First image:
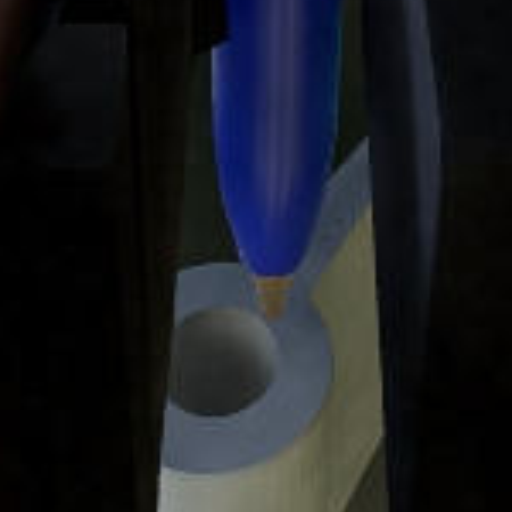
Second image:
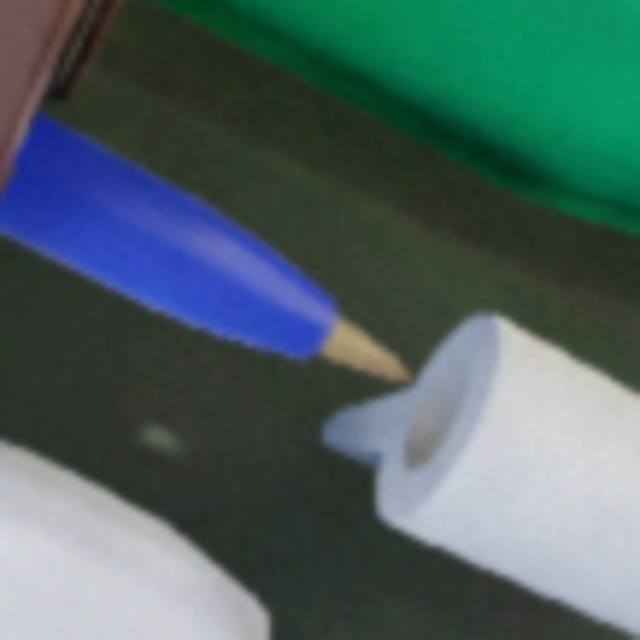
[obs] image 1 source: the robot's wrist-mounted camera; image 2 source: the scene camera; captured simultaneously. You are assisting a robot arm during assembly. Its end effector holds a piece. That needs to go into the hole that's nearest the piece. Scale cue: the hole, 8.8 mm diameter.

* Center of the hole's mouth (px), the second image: (435, 415)
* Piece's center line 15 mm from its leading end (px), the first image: (274, 178)
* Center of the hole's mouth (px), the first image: (217, 359)
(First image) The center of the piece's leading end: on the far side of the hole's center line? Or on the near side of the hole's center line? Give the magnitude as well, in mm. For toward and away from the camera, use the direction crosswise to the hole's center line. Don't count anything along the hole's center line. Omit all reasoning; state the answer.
1.4 mm to the far side
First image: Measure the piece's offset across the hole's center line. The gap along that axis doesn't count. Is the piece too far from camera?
Yes
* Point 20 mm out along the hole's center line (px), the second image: (179, 286)
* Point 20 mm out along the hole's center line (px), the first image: (211, 161)
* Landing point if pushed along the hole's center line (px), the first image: (271, 337)
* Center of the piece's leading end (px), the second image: (412, 379)
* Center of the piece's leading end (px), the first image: (271, 323)
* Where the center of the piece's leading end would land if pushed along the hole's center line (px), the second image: (430, 388)
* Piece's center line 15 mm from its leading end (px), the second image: (232, 284)
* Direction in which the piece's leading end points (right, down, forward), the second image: [0.80, 0.44, 0.39]
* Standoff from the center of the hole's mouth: 1.6 mm
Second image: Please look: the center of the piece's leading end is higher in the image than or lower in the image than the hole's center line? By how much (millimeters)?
1.6 mm higher
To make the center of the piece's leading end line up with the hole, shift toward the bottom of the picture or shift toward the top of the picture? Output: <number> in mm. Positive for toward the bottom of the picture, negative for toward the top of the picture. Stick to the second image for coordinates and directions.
1.6
